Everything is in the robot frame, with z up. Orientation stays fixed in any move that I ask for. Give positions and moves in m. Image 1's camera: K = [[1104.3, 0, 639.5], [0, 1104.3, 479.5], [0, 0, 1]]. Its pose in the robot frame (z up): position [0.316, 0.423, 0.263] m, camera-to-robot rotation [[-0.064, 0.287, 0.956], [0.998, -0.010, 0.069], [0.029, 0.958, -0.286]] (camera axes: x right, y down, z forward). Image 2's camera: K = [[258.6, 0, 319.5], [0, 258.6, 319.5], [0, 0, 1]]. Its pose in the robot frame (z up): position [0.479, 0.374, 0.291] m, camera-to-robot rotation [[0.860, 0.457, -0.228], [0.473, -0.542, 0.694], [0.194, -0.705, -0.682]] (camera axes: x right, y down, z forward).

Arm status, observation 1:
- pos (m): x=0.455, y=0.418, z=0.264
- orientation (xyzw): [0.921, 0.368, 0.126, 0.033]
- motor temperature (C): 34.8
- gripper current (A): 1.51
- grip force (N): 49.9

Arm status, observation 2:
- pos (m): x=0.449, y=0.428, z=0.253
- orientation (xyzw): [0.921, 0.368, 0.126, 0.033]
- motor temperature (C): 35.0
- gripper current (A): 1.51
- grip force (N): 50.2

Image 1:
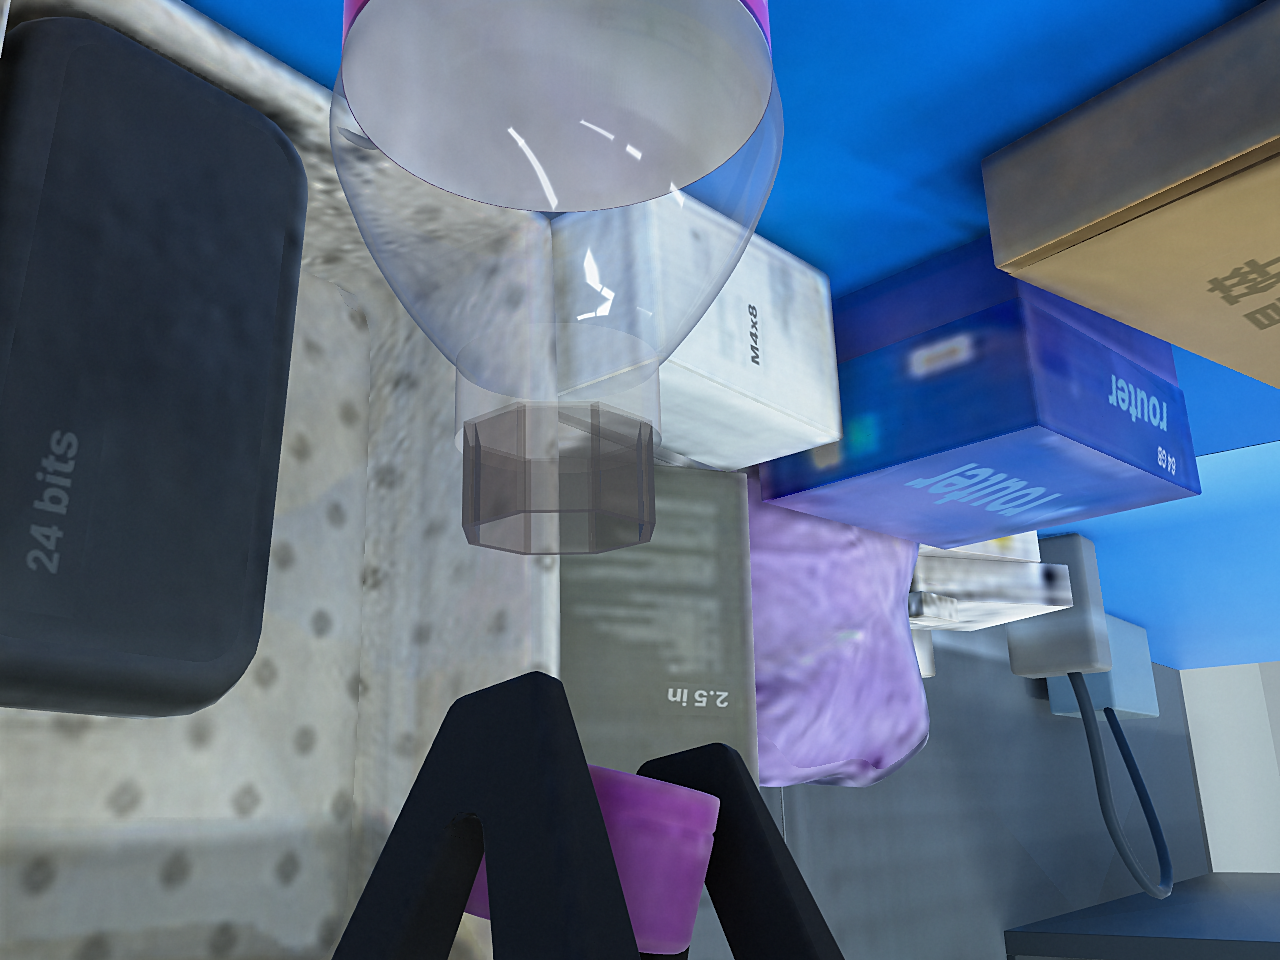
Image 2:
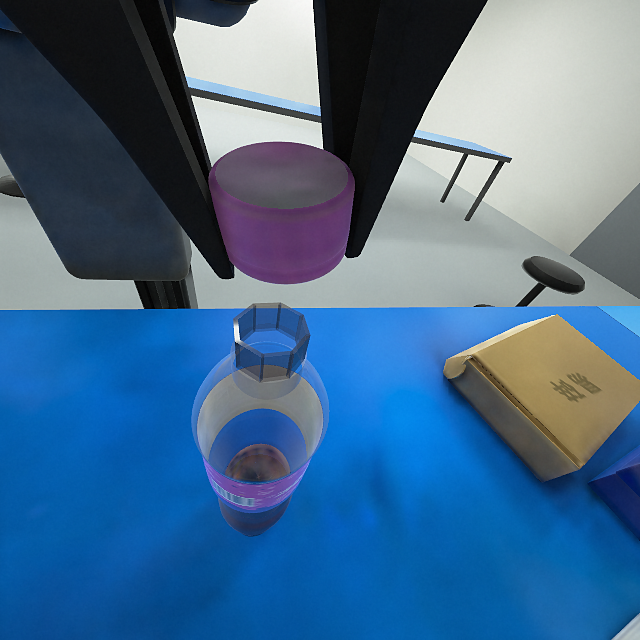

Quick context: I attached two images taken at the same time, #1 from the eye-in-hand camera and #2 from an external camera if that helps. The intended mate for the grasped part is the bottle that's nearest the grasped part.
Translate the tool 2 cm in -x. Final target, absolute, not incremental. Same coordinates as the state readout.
x=0.429, y=0.428, z=0.253
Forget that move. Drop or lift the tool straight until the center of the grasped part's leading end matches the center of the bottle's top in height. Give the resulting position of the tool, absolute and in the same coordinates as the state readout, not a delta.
x=0.449, y=0.428, z=0.225
